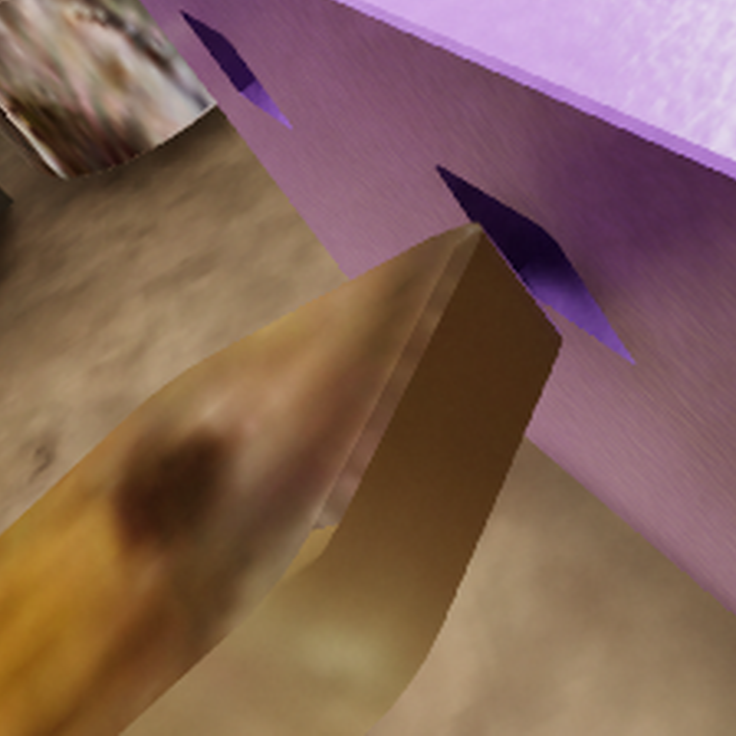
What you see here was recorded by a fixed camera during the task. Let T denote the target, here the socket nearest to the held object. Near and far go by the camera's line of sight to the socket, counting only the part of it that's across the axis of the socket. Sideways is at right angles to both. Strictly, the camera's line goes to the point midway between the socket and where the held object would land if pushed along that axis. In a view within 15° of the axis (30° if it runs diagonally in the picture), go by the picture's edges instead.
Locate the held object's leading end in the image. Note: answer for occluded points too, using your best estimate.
(518, 275)
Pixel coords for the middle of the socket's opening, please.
(528, 258)
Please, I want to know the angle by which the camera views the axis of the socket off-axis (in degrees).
78°
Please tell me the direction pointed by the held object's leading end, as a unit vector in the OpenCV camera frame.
[0.73, -0.66, 0.15]
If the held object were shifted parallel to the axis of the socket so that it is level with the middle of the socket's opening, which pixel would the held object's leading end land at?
(542, 253)
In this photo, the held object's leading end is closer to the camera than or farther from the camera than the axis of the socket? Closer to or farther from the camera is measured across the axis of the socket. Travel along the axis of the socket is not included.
Closer
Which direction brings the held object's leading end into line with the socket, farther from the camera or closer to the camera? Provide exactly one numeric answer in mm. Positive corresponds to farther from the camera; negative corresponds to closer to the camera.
5.0
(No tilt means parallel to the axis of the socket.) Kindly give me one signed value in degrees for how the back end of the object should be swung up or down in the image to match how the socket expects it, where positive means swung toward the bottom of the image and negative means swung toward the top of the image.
-2°
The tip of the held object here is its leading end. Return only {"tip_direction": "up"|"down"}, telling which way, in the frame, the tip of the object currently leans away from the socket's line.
{"tip_direction": "up"}
